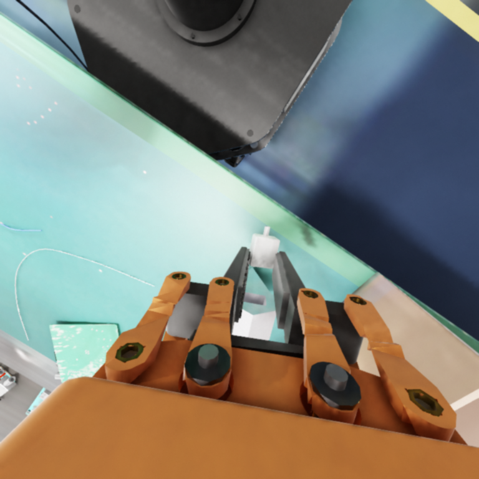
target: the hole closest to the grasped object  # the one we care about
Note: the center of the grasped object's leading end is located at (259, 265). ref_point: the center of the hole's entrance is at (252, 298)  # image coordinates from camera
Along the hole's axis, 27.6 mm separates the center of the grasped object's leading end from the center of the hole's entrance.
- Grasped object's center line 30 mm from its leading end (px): (268, 227)
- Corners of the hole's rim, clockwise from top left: (239, 291), (265, 295), (266, 305), (238, 300)
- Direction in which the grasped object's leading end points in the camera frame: [-0.20, 0.96, 0.22]
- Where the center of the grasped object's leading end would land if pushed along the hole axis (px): (252, 296)
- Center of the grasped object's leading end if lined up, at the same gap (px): (259, 266)
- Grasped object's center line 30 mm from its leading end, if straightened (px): (268, 228)
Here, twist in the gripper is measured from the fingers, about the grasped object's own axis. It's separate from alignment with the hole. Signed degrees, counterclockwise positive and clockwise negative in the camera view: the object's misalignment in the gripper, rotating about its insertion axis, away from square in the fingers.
16.4°
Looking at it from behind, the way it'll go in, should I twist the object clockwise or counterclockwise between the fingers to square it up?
clockwise
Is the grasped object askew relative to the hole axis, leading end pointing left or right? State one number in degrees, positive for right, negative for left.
-0.6
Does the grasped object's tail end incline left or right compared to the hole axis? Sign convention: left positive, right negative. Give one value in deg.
-0.6
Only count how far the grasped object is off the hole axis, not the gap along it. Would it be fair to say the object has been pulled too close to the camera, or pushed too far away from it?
pushed
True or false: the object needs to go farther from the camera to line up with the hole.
False
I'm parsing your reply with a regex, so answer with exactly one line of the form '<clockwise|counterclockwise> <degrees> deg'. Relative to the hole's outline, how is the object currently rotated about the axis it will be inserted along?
counterclockwise 12.7 deg
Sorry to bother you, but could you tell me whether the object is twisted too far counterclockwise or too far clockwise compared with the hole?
Counterclockwise
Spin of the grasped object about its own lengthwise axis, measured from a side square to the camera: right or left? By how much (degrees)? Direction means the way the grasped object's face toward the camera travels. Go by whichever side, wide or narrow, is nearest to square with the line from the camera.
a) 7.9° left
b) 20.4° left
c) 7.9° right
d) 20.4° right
d
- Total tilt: 5.0°
